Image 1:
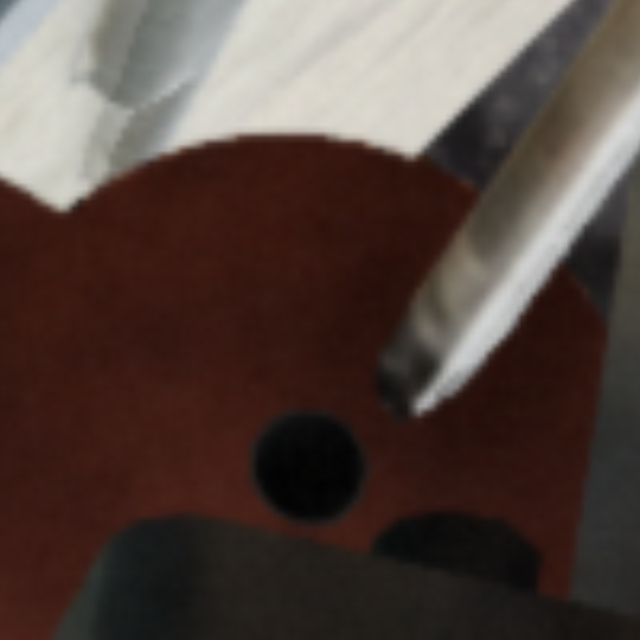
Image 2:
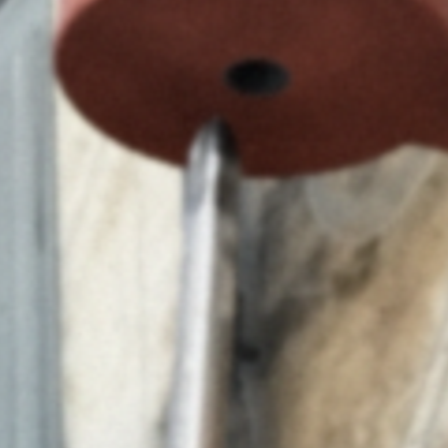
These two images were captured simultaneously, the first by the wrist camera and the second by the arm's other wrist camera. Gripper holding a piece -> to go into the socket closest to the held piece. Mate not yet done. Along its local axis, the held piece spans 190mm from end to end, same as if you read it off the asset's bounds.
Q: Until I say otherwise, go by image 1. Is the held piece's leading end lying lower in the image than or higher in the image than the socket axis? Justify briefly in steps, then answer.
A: Leading end at (394, 407), socket at (308, 467)
Gap along the axis ≈ 3.0 mm
Pushed straight in, it lands at (381, 426)
Its miss has a component of 50.6 px up in the image
Scale that way ≈ 17.25 px/mm
Offset = 50.6 / 17.25 = 2.9 mm
Answer: Higher
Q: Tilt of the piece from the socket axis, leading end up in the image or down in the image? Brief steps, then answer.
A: Leading end at (394, 407)
30 mm back along its center line: (565, 166)
If it were straight, that would be at (546, 197)
The difference has a component of 33.6 px up in the image
At about 18.12 px/mm, that's 33.6 / 18.12 = 1.9 mm
Its tail end leans asin(1.9 / 30) = 4° that way, so its leading end points down in the image
Answer: Down
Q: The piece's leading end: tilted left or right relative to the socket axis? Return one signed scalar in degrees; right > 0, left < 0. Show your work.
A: Leading end at (394, 407)
30 mm back along its center line: (565, 166)
If it were straight, that would be at (546, 197)
The difference has a component of 16.5 px right
At about 18.87 px/mm, that's 16.5 / 18.87 = 0.9 mm
Its tail end leans asin(0.9 / 30) = 2° that way, so its leading end points left
Answer: -2
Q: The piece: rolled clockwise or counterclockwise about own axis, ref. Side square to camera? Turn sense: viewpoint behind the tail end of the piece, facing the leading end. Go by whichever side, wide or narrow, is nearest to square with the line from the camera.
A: Clockwise
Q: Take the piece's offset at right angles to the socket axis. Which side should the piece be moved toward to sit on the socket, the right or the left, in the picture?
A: left
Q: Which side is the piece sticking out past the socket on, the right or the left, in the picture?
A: right
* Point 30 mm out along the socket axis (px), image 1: (453, 261)
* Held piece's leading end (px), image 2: (218, 118)
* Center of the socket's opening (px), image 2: (257, 77)
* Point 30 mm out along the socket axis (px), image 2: (250, 356)
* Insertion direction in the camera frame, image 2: [0.07, -0.85, 0.53]
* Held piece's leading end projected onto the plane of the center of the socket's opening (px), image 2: (218, 93)
